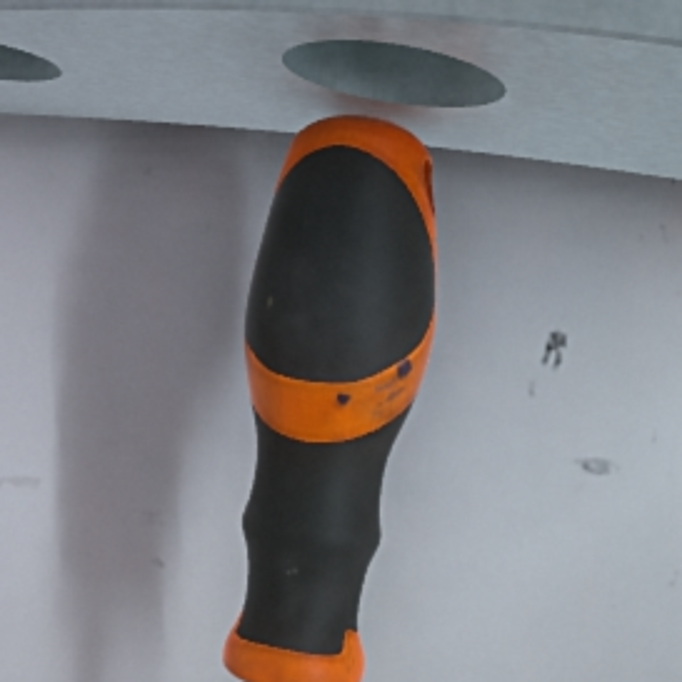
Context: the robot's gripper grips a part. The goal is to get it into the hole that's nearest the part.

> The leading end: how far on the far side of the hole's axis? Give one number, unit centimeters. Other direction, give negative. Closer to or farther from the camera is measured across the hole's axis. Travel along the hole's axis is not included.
2.20
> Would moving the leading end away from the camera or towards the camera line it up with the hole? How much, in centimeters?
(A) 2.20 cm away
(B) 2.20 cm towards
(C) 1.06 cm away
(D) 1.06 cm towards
B
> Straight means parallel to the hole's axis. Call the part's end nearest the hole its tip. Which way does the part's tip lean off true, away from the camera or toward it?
Away
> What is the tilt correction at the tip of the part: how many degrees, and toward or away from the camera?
5° toward the camera
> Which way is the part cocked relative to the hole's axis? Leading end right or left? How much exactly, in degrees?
Left, 1 degree
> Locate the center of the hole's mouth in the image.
[393, 76]
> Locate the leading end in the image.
[365, 121]
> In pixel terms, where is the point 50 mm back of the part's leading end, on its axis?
[319, 469]
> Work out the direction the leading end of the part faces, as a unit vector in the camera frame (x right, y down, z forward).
[0.14, -0.99, 0.05]
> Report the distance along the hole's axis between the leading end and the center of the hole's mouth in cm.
0.16 cm
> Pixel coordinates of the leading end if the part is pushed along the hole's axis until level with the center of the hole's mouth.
[366, 111]
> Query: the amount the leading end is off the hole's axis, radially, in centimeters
2.22 cm
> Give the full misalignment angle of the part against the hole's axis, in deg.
5 degrees
